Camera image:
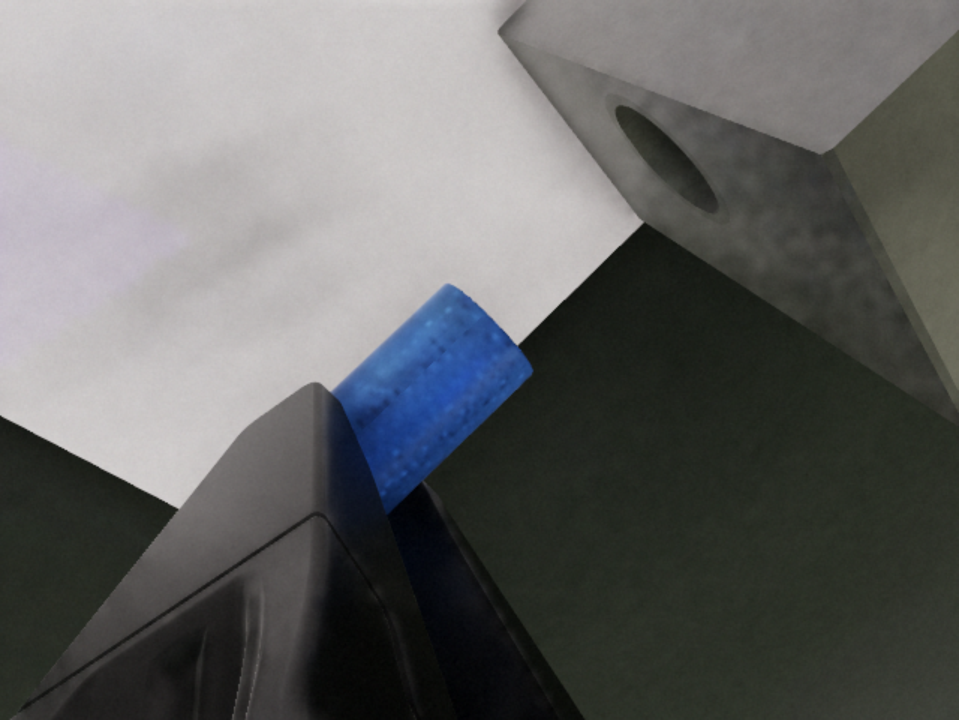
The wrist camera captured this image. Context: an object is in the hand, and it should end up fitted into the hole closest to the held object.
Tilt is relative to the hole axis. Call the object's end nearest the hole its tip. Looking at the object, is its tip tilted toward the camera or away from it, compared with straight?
away

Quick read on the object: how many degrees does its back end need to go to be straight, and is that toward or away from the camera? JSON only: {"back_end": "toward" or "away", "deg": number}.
{"back_end": "away", "deg": 11}
